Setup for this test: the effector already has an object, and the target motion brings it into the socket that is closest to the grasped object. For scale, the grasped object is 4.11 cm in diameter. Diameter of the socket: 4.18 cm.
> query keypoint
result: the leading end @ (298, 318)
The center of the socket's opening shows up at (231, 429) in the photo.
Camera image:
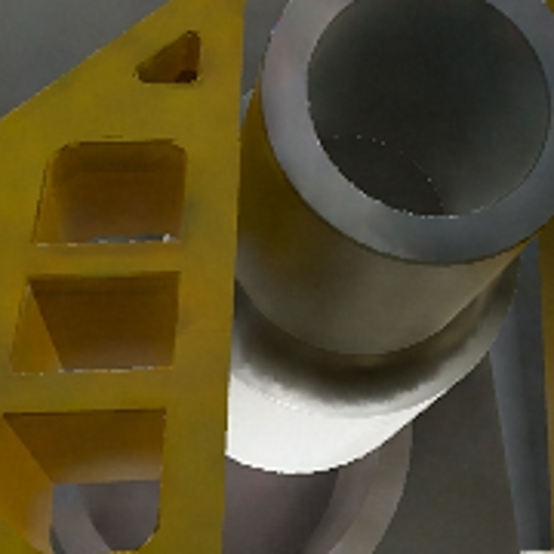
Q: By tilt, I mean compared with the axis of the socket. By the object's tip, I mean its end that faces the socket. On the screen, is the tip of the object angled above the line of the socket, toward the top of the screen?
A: No

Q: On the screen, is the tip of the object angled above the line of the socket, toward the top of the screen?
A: No
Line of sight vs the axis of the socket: 6.7°
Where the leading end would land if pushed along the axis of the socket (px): (296, 321)
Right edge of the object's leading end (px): (439, 324)
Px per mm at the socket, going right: 7.3

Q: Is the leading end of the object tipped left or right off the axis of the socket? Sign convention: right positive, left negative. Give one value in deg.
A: -0.1

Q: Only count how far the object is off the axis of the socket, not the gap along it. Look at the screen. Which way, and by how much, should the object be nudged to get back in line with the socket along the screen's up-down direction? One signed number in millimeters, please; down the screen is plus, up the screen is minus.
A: +14.8 mm

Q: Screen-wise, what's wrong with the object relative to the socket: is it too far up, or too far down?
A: It's too far up on the screen.

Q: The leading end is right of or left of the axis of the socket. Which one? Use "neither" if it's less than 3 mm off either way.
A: Right

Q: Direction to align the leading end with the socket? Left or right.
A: Left
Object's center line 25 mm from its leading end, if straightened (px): (325, 287)
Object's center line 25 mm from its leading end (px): (326, 271)
